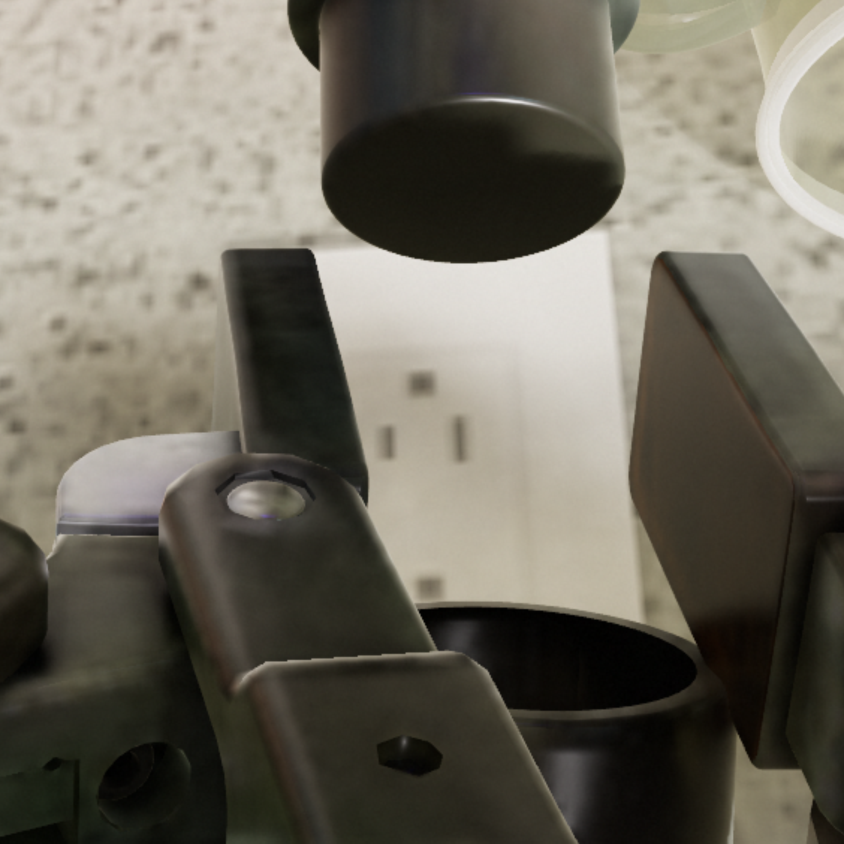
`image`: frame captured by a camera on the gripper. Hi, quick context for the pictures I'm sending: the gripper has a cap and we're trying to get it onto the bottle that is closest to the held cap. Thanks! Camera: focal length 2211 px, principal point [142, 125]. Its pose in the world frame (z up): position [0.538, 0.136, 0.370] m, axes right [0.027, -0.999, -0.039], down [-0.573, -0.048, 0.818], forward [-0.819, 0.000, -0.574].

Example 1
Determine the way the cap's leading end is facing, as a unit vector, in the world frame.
[0.62, 0.02, -0.79]
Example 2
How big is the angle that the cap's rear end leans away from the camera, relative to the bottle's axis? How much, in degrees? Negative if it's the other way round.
38
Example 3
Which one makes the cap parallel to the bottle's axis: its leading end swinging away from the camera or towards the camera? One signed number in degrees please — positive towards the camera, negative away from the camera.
-38
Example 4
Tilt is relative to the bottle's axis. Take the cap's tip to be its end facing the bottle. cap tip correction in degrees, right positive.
-5
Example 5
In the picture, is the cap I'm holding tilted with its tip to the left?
No
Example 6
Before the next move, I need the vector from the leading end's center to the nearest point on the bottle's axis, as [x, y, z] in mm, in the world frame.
[-3.9, 0.4, 0.0]
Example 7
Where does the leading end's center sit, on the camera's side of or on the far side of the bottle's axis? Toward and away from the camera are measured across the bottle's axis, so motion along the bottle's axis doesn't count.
camera's side
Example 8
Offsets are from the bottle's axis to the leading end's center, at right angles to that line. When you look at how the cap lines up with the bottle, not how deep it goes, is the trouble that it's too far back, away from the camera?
No
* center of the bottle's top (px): [471, 188]
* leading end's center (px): [514, 654]
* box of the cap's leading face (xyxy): [298, 597, 735, 723]
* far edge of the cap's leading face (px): [523, 599]
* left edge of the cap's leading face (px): [299, 640]
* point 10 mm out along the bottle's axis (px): [477, 294]
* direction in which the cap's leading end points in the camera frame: [0.02, -1.00, -0.05]
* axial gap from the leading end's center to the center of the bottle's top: 41 mm
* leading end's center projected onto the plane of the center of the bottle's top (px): [484, 162]
